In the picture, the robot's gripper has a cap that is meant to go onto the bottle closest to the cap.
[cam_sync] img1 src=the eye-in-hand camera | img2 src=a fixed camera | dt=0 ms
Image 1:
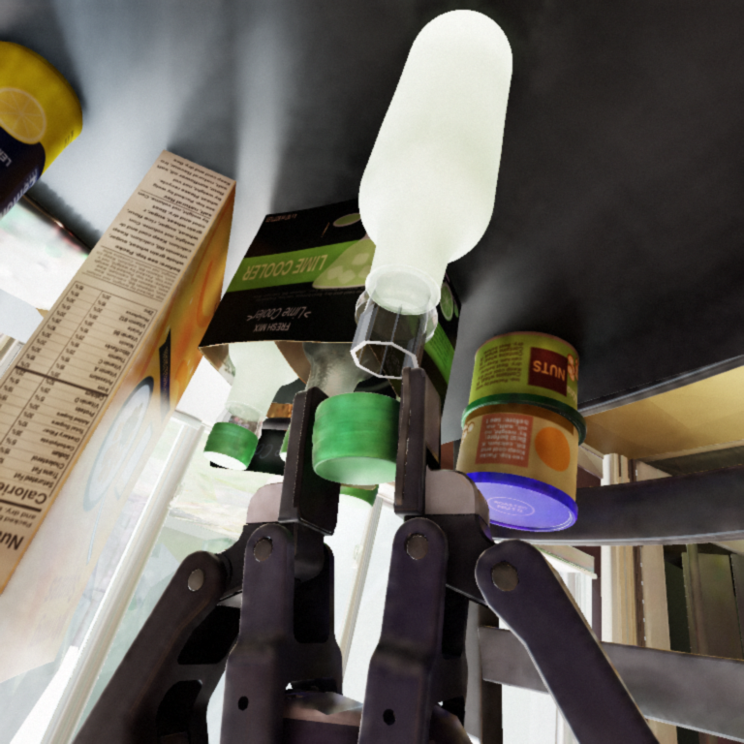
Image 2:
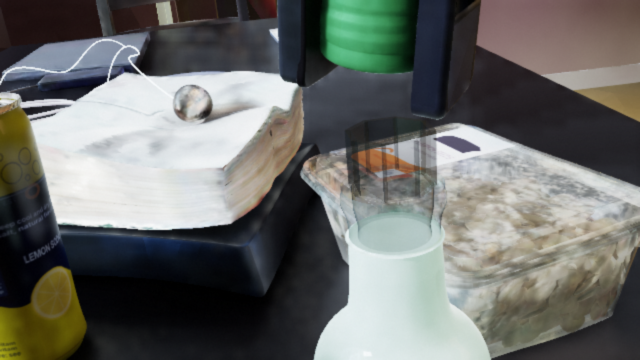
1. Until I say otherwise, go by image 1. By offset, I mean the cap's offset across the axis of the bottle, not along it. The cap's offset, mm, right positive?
-2.6 mm
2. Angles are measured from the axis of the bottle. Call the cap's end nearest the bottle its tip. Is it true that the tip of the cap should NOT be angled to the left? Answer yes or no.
yes
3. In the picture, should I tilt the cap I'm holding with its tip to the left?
No
